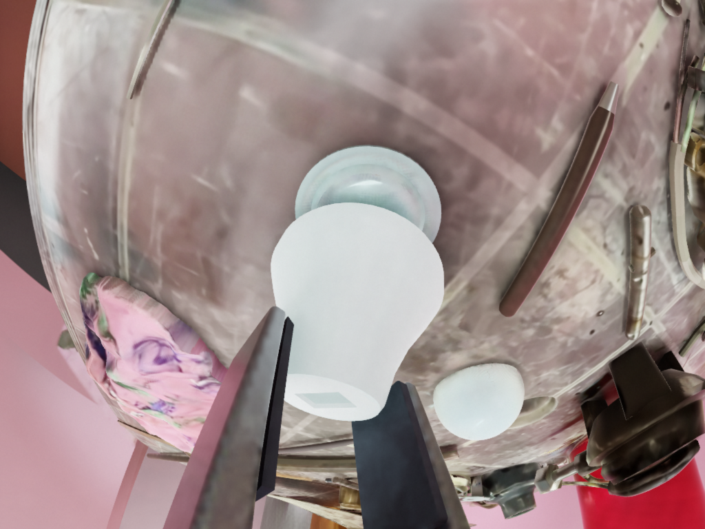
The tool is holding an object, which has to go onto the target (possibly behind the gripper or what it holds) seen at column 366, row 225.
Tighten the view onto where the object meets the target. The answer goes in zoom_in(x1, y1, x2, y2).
zoom_in(190, 110, 530, 450)
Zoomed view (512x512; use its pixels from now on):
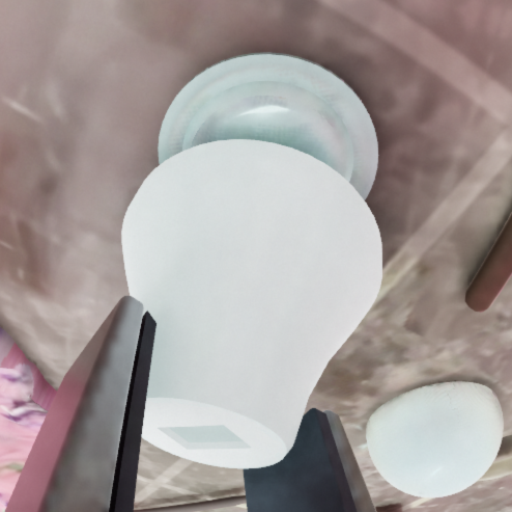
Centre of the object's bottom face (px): (253, 246)
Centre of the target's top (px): (266, 174)
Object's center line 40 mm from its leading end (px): (213, 402)
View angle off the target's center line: 30°
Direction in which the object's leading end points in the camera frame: [0.19, -0.66, 0.73]
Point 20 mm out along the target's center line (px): (261, 230)
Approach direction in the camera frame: [0.08, -0.61, 0.79]
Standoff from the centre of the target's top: 5 mm
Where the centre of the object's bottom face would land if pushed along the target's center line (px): (255, 233)
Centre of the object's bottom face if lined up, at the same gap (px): (265, 186)
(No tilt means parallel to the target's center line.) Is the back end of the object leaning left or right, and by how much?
Left, 6°
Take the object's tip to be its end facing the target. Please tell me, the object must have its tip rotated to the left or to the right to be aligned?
To the left.
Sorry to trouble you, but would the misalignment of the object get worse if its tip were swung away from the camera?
No
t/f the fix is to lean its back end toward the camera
true
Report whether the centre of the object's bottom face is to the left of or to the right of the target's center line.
Left
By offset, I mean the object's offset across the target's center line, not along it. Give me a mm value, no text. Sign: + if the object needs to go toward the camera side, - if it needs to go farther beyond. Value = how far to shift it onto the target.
16
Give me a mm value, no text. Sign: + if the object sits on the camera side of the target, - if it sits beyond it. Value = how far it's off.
-16
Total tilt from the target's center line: 8°
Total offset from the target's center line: 16 mm
